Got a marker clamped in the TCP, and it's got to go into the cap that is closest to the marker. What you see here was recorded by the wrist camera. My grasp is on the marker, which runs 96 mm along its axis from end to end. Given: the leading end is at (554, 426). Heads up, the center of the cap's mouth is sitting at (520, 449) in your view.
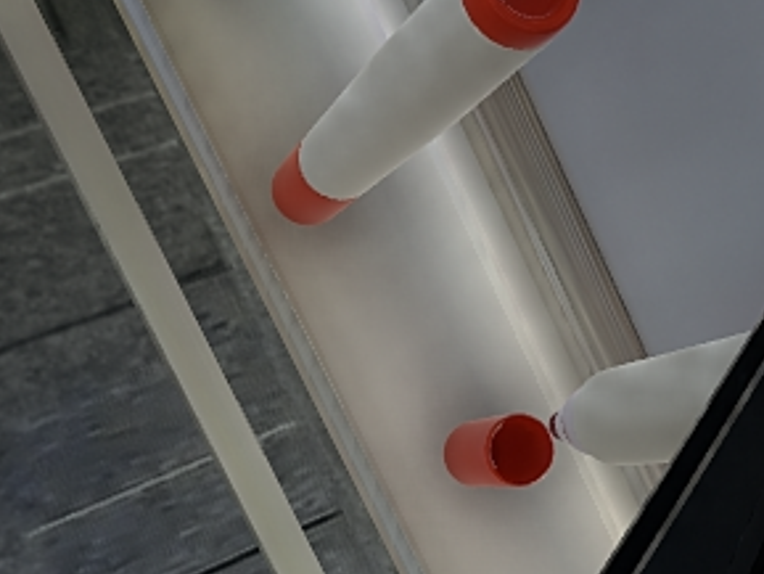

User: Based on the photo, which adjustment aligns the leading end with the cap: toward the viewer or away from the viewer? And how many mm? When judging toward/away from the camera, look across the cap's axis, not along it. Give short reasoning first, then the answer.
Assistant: Leading end at (554, 426), cap at (520, 449)
Gap along the axis ≈ 30.3 mm
Pushed straight in, it lands at (482, 434)
Its miss has a component of 37.0 px toward the viewer
Scale that way ≈ 6.67 px/mm
Offset = 37.0 / 6.67 = 5.5 mm
Answer: Away, 5.5 mm
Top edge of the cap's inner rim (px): (517, 419)
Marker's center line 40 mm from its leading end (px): (695, 404)
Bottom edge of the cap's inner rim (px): (523, 480)
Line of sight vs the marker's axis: 20°
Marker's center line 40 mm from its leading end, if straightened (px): (696, 411)
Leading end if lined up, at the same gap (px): (598, 444)
